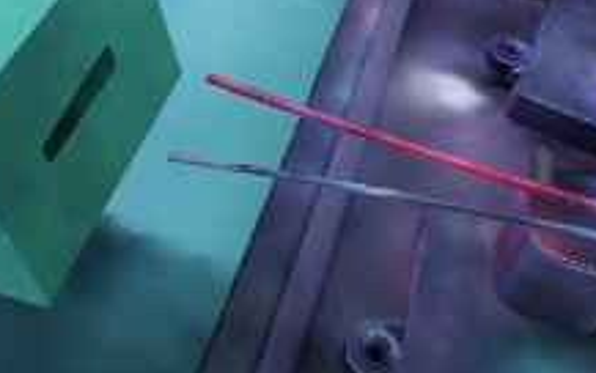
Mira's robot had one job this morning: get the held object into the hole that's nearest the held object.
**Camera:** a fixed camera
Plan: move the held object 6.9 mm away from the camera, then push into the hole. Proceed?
Not yet. That move goes the wrong way. Tilt the held object's rear end 6.0° up in the image and 7.9° toward the camera, pivoting on its leading end. Move the held object 6.9 mm toward the camera. Then slide it straight in.
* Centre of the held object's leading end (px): (188, 114)
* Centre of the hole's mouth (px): (81, 101)
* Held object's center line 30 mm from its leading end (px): (481, 192)
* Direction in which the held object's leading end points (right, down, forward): [-0.92, -0.21, 0.32]
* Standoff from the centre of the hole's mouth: 9.1 mm
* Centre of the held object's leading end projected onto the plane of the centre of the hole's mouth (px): (115, 103)
